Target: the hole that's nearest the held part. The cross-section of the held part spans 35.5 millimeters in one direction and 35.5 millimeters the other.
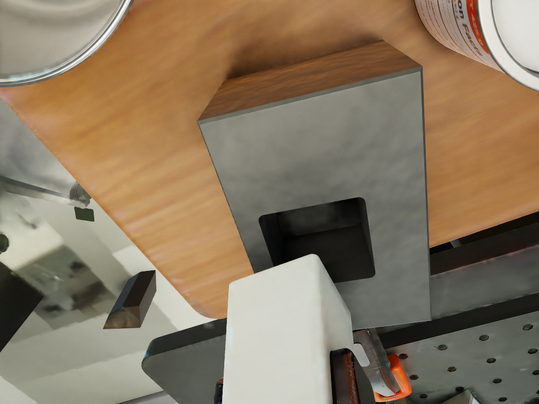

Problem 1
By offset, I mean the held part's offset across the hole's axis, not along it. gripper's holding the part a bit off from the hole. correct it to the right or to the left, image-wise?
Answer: to the right

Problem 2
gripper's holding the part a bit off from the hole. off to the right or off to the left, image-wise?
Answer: to the left

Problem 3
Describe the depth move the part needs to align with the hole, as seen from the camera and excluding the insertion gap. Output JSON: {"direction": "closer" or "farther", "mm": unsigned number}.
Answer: {"direction": "closer", "mm": 17}

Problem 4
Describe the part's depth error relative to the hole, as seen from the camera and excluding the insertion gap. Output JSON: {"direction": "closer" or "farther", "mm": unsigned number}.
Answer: {"direction": "farther", "mm": 17}

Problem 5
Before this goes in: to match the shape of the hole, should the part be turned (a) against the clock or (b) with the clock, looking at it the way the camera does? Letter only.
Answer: b
